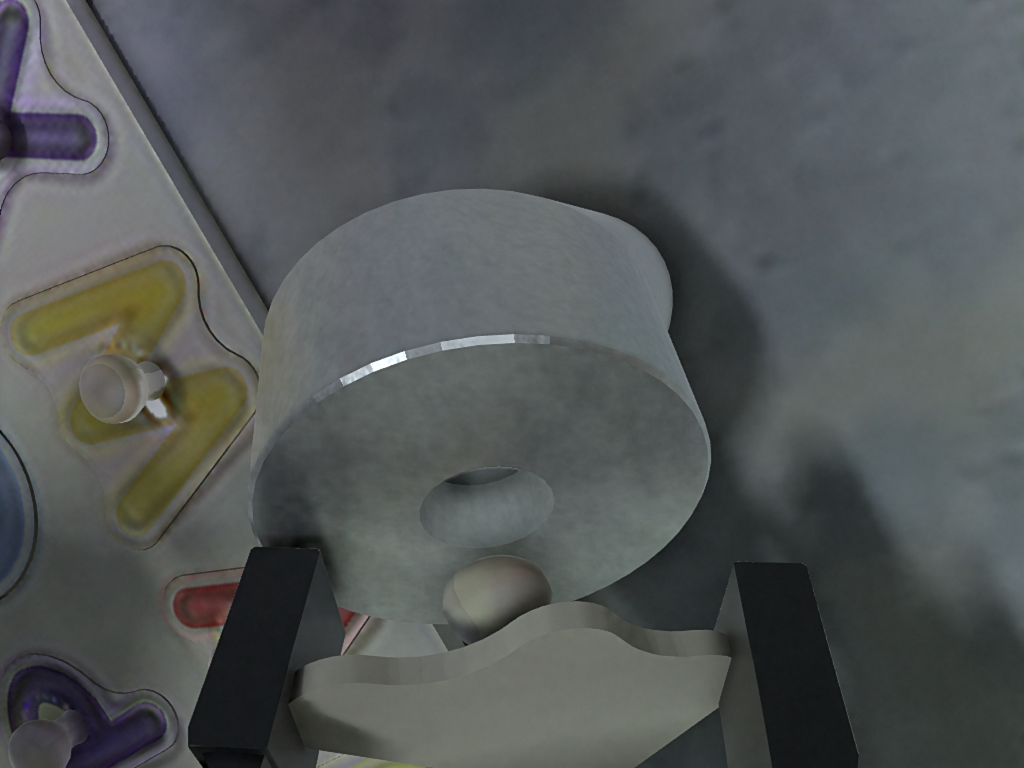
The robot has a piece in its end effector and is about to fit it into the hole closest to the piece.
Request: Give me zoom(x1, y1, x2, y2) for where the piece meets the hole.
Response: zoom(240, 348, 660, 768)
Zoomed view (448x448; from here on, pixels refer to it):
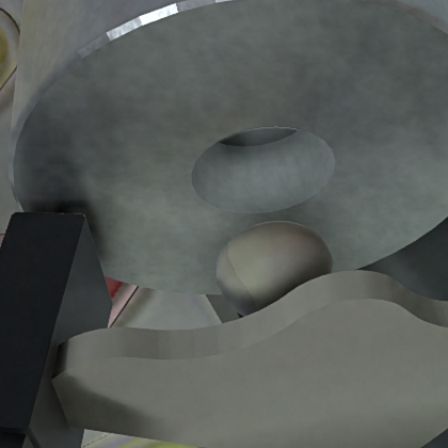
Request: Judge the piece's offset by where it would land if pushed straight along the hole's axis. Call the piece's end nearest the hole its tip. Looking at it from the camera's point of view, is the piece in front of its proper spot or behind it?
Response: behind
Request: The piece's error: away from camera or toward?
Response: Away from the camera.
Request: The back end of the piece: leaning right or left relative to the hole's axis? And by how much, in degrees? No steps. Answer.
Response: 1° right
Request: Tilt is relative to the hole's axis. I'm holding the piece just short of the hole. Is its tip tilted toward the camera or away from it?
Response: Away from the camera.
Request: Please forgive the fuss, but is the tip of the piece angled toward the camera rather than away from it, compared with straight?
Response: No
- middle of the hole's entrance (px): [263, 172]
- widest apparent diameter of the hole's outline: 145 px
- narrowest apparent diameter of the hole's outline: 85 px
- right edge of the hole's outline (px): [335, 161]
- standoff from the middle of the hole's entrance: 3 mm
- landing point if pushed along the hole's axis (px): [266, 219]
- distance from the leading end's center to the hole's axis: 9 mm
